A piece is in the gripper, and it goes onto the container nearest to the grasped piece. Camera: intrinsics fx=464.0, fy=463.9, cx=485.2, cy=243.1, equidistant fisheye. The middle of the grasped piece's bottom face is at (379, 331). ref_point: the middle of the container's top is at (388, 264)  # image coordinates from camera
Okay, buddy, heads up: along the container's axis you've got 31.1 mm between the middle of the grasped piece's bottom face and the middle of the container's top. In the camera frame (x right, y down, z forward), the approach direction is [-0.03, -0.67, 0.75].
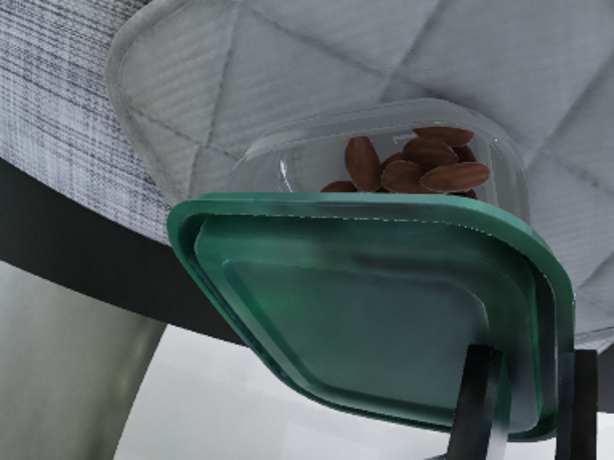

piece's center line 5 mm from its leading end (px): (372, 348)
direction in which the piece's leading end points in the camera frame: [0.20, -0.71, 0.68]
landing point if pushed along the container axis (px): (393, 244)
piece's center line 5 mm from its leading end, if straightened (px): (376, 348)
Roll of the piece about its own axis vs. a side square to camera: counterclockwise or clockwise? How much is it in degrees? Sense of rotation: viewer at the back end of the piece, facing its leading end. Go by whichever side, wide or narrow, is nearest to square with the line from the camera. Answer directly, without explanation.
29° counterclockwise
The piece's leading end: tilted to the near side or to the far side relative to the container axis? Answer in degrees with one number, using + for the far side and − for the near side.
-8
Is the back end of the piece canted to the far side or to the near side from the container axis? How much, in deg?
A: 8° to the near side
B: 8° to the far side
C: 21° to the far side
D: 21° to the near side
B
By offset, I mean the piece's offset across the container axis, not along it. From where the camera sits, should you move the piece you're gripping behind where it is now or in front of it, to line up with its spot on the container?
Behind
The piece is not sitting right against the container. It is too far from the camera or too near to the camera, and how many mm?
Too near to the camera, by 8.4 mm.
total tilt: 14°
